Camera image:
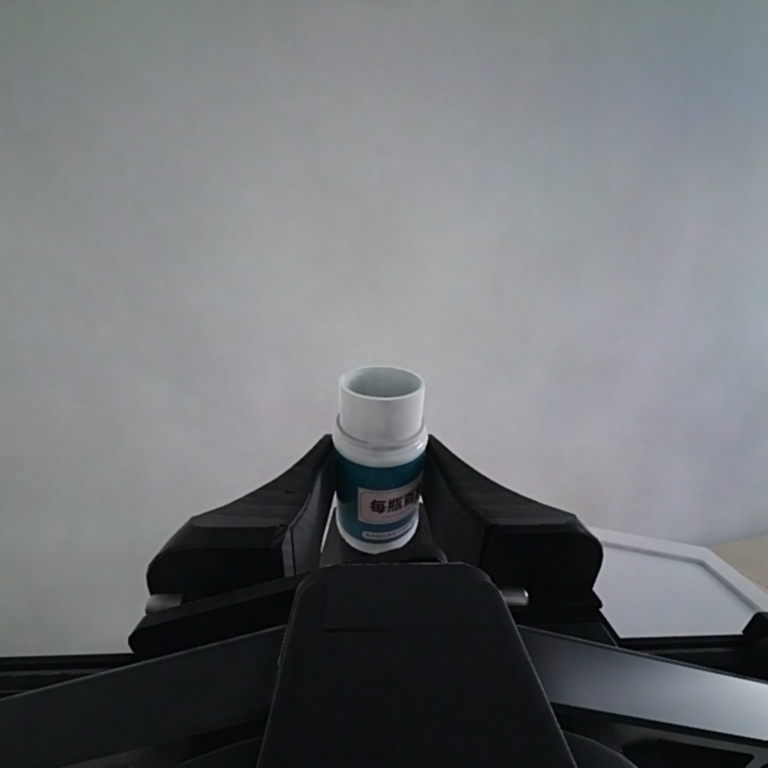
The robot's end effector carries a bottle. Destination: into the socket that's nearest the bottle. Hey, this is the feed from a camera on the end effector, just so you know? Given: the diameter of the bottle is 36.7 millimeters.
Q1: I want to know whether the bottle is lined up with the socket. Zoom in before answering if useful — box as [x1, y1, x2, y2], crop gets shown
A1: [300, 310, 690, 700]
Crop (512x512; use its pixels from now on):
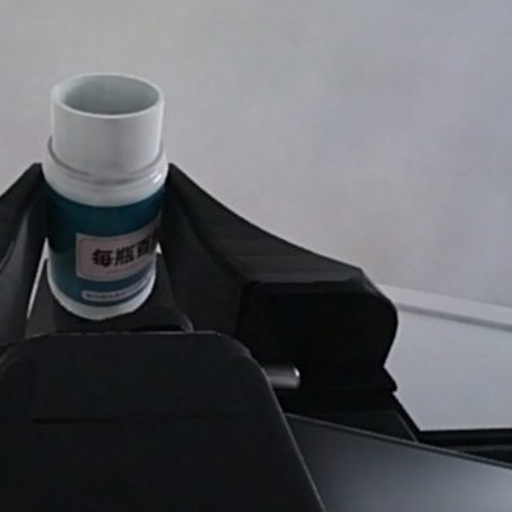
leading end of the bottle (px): x=101, y=271
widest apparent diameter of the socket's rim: 115 px
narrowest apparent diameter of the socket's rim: 108 px
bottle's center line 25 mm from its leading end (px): x=103, y=216
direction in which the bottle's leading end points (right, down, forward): [-0.04, 0.92, 0.40]
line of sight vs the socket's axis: 30 deg
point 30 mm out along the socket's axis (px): x=99, y=250
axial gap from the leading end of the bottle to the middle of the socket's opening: 18.8 mm
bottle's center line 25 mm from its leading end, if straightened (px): x=93, y=223
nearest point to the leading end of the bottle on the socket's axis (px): x=102, y=271
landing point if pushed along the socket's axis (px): x=106, y=301
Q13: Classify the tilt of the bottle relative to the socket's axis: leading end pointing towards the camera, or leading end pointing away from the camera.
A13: towards
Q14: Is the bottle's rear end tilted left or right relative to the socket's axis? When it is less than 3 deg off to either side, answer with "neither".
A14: right
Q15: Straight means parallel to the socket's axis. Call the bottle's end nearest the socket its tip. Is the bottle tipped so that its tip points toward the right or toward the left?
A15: Its tip points toward the left.
